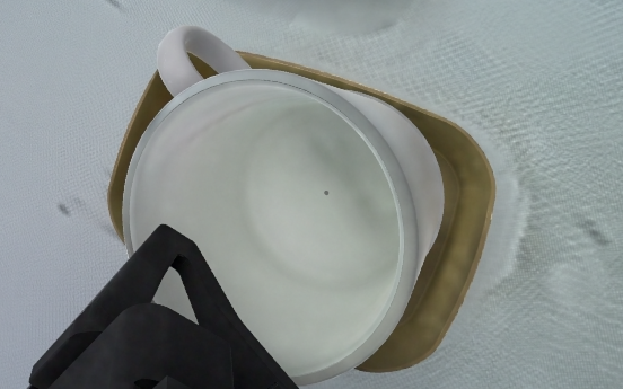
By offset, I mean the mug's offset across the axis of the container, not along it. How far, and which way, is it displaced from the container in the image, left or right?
27 mm right
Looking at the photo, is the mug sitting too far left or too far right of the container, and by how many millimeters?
Too far right, 27 mm
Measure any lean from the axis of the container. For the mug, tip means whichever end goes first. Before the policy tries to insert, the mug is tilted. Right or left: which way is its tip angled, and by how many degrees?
Right, 9 degrees
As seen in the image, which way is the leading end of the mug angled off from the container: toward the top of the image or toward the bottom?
top
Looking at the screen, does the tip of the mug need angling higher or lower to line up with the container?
Lower
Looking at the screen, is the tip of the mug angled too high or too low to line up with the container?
Too high
